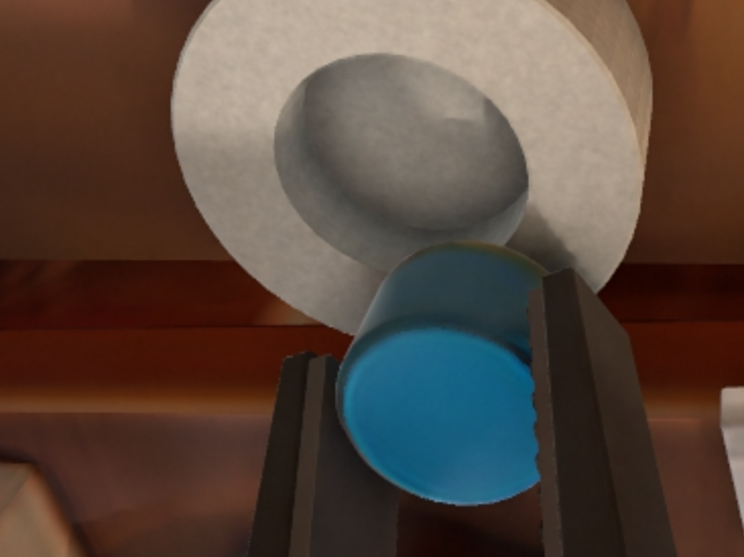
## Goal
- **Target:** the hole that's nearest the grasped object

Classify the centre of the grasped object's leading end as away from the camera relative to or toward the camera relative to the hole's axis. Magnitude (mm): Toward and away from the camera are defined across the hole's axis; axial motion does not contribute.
Away, 20.4 mm
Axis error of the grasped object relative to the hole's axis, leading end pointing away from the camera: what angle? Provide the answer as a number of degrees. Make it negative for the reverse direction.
6
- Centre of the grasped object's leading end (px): [476, 329]
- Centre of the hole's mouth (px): [399, 172]
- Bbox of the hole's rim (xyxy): [274, 53, 528, 276]
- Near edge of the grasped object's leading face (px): [512, 247]
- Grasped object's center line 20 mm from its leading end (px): [448, 416]
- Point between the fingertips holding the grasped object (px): [456, 359]
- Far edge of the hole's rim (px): [366, 265]
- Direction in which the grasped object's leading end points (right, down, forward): [0.15, -0.42, 0.90]
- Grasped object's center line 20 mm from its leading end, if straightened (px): [446, 427]
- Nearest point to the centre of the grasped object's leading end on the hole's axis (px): [393, 183]
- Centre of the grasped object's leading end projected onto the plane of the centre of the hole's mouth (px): [480, 317]
